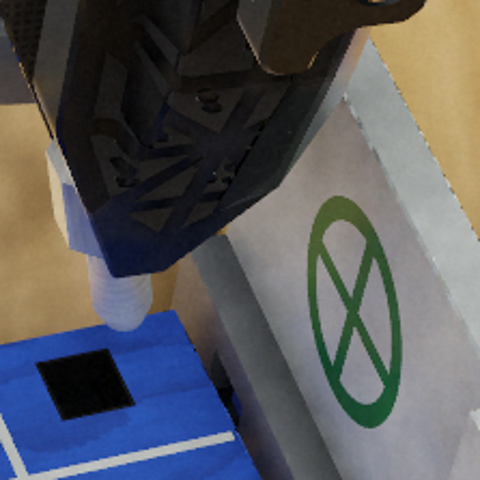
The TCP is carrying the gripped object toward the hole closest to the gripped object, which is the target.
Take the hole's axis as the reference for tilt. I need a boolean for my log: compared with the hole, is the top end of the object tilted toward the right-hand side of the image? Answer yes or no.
no
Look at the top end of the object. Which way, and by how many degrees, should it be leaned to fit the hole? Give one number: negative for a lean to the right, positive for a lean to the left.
-11.2°
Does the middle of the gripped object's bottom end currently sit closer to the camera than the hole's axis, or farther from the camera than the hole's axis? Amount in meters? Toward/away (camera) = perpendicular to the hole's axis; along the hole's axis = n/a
farther, 0.001 m
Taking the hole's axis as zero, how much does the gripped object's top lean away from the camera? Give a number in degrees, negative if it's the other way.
-4.3
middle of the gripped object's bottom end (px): (124, 317)
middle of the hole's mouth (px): (85, 384)
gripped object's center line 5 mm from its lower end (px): (121, 287)
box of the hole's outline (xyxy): [38, 351, 131, 418]
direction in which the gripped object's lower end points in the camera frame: [0.07, 0.59, 0.80]
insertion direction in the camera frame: [-0.13, 0.63, 0.77]
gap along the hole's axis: 0.011 m
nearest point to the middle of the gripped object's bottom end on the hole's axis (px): (97, 317)
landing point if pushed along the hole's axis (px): (111, 385)
